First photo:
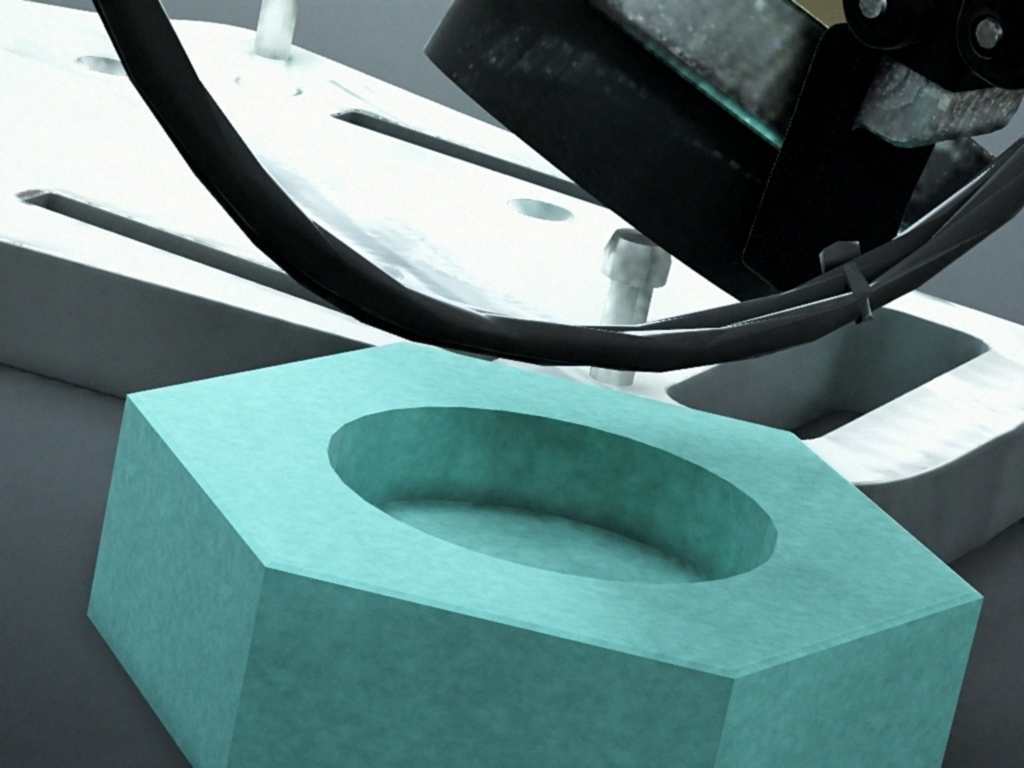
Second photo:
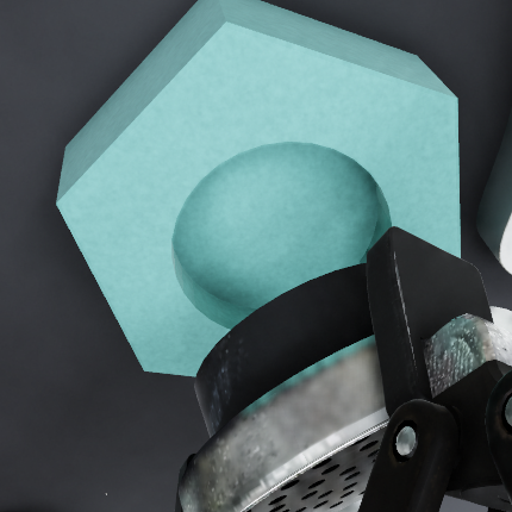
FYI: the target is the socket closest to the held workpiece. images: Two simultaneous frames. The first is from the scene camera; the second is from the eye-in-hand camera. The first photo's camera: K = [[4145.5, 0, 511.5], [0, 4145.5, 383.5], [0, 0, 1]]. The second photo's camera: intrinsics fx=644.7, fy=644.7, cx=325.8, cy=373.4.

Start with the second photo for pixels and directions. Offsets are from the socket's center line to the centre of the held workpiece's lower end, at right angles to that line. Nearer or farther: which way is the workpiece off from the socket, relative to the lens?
Nearer

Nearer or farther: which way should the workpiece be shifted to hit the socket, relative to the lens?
Farther

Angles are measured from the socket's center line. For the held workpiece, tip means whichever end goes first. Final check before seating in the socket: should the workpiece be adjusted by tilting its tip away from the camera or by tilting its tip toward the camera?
It should be adjusted by tilting its tip 25° away from the camera.

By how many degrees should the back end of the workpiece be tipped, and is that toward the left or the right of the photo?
11°, toward the left.

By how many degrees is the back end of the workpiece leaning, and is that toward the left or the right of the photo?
11°, toward the right.

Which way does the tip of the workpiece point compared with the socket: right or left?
Left
